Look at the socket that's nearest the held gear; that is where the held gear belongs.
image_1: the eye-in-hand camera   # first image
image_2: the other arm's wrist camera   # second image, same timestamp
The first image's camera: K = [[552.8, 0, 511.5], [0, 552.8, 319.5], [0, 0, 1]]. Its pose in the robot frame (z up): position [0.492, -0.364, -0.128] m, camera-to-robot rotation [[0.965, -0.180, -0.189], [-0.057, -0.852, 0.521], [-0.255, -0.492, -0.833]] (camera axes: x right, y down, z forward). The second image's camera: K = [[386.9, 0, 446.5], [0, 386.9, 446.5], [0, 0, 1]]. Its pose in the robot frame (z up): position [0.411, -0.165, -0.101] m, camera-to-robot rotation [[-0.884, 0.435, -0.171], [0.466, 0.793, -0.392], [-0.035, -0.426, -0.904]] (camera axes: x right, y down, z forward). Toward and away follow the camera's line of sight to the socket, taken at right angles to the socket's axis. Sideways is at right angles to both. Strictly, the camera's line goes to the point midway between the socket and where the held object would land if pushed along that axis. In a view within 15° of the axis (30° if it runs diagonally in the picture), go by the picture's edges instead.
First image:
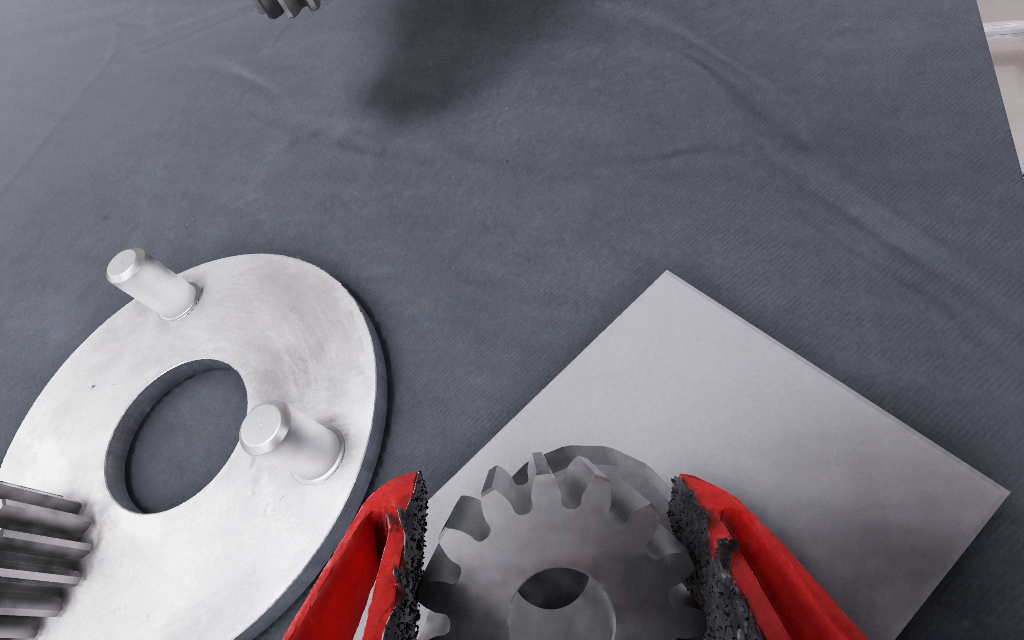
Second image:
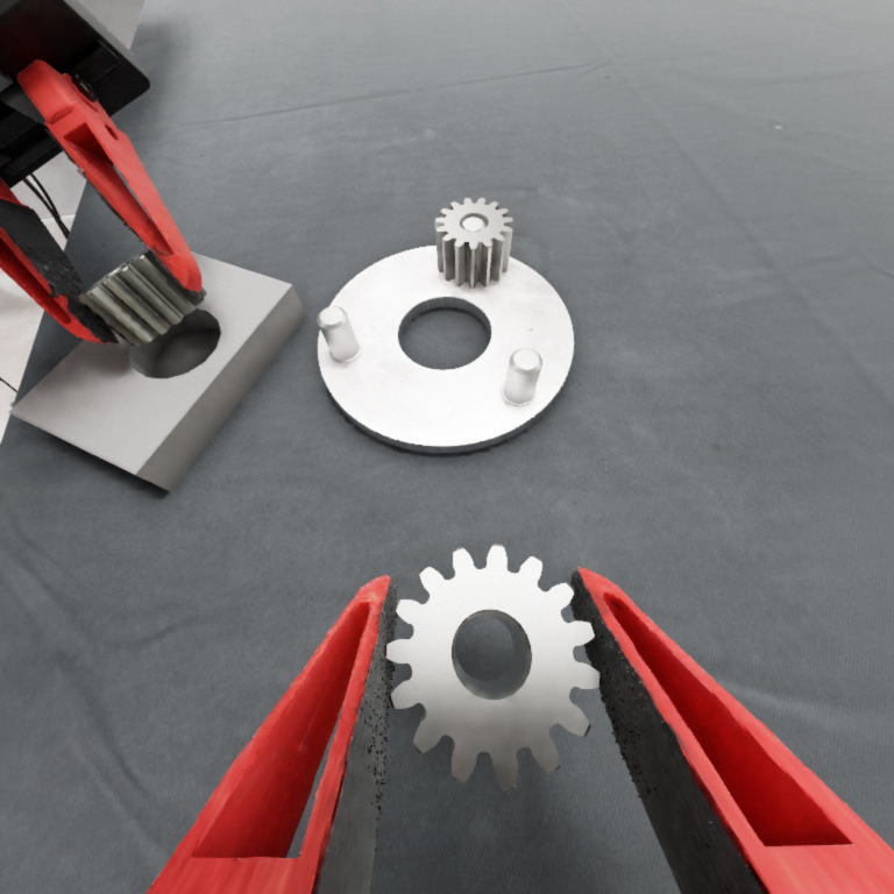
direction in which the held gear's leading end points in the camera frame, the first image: [0.01, 0.13, 0.99]
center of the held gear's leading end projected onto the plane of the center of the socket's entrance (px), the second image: [184, 333]
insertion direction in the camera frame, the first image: [0.25, 0.49, 0.83]
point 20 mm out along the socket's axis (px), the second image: [146, 312]
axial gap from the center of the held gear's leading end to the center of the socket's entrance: 10.1 mm
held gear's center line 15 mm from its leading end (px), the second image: [141, 291]
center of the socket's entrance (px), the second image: [175, 341]
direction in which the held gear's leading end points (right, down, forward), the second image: [0.40, 0.61, 0.68]

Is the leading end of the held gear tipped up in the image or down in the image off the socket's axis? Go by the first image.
up

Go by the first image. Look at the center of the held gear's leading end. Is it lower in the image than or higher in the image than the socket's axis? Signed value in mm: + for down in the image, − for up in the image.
3.7
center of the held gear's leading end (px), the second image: [170, 318]

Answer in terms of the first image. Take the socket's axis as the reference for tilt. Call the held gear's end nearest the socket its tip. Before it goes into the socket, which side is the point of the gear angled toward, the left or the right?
It's angled toward the left.
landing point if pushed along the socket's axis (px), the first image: [559, 572]
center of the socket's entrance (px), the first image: [583, 552]
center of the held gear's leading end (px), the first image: [550, 566]
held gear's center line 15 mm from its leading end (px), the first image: [555, 595]
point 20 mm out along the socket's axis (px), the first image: [566, 535]

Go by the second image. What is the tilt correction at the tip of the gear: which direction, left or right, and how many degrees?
Left, 4°

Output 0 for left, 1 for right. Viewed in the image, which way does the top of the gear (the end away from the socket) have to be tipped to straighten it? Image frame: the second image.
1

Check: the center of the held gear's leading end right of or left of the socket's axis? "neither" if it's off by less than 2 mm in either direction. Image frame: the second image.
right
